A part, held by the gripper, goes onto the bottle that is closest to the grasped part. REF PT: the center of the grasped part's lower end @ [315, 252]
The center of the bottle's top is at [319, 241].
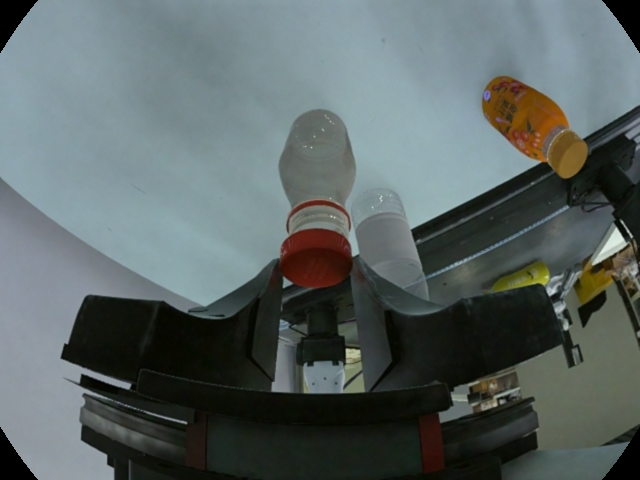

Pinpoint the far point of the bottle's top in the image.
[319, 258]

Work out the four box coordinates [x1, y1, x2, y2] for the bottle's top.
[290, 221, 348, 258]

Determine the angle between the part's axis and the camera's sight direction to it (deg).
52 degrees

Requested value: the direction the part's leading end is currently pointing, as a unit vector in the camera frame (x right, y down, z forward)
[-0.03, -0.76, 0.65]

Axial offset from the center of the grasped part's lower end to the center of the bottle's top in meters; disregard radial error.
0.0096 m

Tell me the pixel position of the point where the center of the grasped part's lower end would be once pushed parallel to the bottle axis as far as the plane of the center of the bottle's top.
[315, 239]

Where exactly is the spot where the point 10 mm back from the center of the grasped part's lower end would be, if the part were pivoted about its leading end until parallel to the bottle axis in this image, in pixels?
[316, 267]

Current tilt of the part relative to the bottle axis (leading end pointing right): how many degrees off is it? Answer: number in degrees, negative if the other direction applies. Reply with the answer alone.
0
